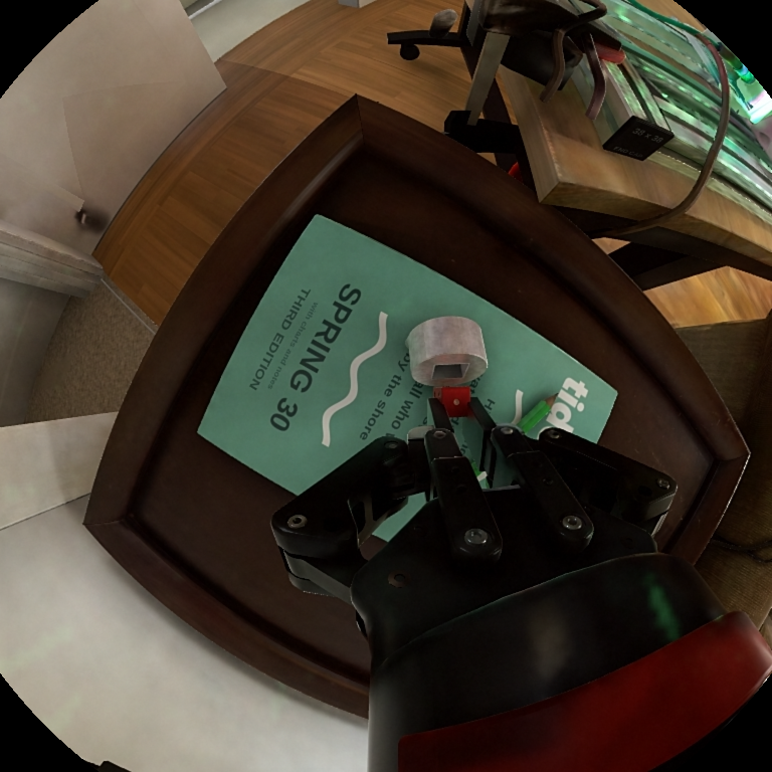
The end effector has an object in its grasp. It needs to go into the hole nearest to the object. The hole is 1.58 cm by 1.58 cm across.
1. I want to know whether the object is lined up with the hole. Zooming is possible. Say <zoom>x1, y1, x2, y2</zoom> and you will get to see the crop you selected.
<zoom>380, 340, 490, 450</zoom>
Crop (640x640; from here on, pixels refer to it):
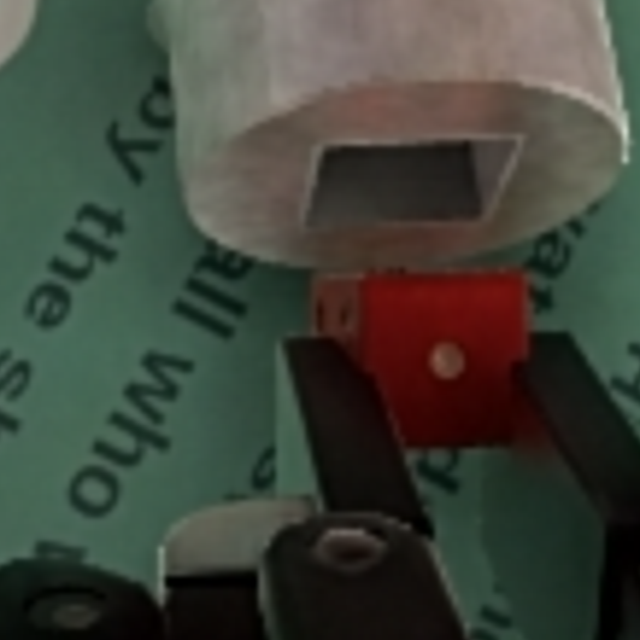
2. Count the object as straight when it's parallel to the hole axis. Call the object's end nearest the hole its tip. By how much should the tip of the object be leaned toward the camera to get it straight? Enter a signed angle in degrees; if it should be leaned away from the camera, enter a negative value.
-21°
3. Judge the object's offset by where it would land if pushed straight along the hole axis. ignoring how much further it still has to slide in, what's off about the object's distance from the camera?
it's too far
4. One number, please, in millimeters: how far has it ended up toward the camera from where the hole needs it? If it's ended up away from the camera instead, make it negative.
-9.0 mm
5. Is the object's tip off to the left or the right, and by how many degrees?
The right, 5°
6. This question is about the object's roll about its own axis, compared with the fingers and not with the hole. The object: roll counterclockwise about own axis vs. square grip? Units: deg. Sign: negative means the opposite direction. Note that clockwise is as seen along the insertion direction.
-10
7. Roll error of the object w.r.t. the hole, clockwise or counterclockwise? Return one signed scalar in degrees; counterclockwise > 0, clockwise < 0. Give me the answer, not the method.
-10
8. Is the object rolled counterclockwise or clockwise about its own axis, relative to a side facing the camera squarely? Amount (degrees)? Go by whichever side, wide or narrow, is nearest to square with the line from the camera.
Clockwise, 20 degrees
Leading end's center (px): [415, 272]
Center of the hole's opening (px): [407, 184]
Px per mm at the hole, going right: 12.1
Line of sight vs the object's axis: 90 degrees
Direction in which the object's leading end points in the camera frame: [-0.03, -1.00, 0.01]
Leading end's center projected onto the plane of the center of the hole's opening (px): [409, 227]
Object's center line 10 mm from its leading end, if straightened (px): [429, 381]
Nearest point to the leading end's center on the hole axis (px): [413, 232]
